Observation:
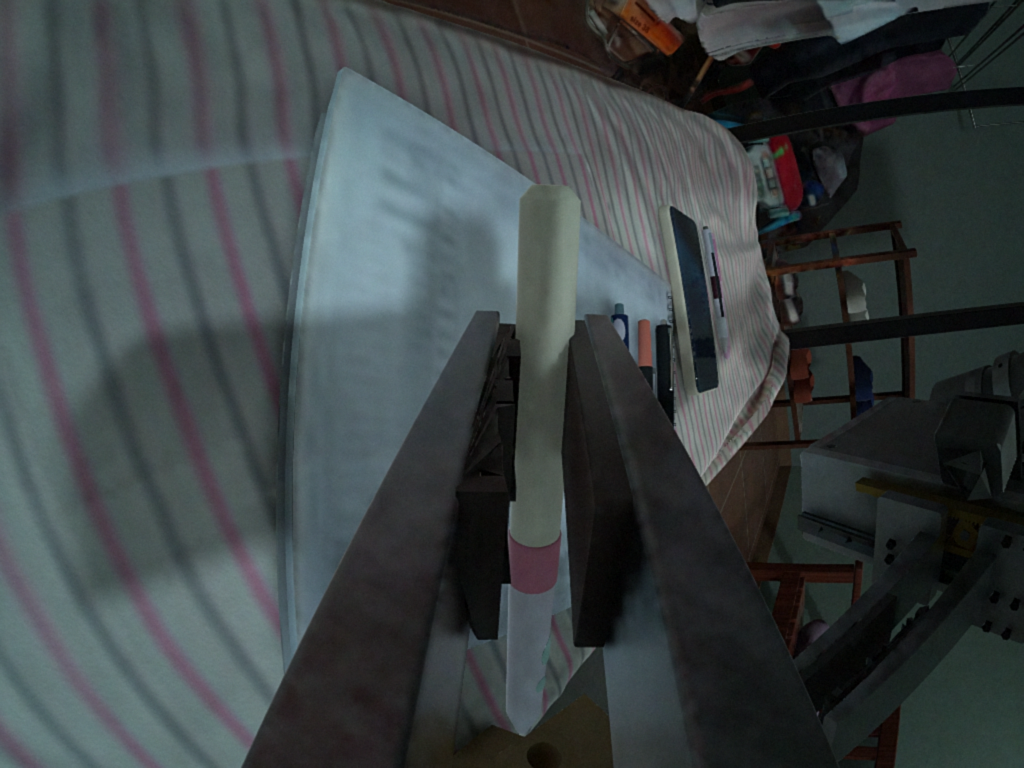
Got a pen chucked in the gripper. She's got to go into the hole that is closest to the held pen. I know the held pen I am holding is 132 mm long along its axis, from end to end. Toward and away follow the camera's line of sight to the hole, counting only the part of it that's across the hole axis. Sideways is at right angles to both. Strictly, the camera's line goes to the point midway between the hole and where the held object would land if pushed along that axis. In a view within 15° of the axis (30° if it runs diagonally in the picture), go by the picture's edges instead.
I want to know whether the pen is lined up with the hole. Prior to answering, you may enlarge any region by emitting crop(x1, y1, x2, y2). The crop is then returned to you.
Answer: crop(390, 558, 600, 768)
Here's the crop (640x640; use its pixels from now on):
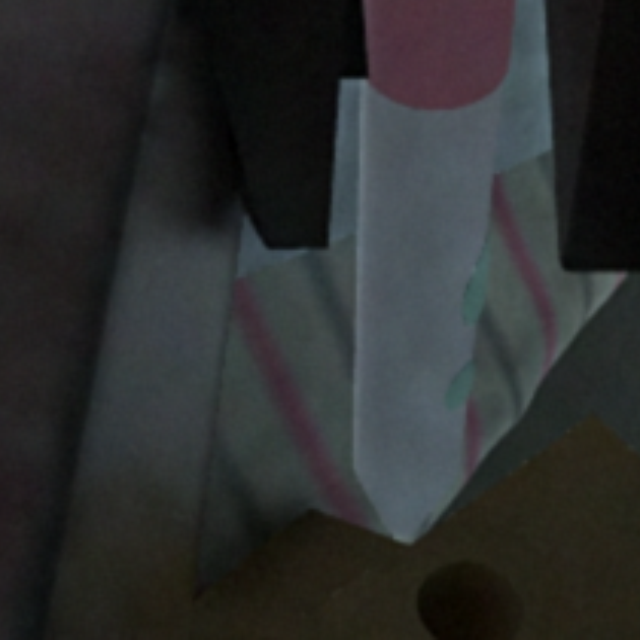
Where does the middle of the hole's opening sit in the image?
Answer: (470, 607)
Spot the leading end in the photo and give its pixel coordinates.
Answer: (401, 523)
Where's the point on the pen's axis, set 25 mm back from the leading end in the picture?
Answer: (412, 379)
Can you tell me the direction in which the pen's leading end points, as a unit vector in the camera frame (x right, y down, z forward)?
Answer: [-0.02, 0.92, 0.40]
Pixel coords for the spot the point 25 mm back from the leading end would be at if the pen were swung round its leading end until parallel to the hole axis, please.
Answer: (462, 390)
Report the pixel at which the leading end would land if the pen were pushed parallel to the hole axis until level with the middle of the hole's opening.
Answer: (351, 629)
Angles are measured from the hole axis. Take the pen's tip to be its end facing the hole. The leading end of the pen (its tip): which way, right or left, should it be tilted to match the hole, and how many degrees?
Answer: Left, 9°
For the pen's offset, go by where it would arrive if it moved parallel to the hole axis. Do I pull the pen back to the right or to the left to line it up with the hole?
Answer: right
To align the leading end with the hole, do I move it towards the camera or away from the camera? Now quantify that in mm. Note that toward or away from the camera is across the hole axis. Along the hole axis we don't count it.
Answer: 8.6 mm away
